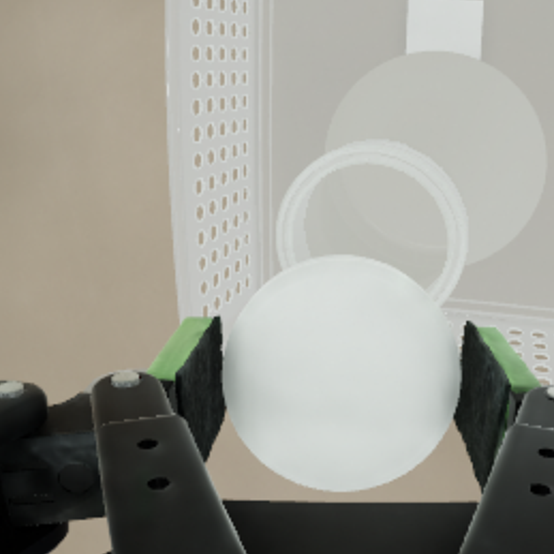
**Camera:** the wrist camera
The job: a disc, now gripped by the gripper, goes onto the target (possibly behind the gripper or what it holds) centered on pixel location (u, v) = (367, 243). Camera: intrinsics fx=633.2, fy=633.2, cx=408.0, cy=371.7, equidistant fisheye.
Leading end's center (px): (341, 367)
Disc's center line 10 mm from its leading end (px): (341, 379)
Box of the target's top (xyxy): [274, 145, 466, 334]
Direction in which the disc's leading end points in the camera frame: [-0.11, -0.26, 0.96]
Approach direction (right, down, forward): [0.14, -0.44, 0.89]
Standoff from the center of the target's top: 9.8 mm
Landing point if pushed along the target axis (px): (350, 350)

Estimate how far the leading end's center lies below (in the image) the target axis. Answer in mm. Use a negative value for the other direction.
27.4

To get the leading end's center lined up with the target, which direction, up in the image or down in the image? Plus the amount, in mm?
Up, 27.4 mm

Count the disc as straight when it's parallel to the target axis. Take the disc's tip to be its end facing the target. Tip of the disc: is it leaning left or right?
Left.

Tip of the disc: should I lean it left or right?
Right.

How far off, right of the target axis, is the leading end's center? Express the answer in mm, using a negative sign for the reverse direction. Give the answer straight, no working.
-5.0

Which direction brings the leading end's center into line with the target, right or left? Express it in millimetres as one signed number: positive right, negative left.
5.0

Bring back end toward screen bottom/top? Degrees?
Toward screen bottom, 11°

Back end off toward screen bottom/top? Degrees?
Toward screen top, 11°
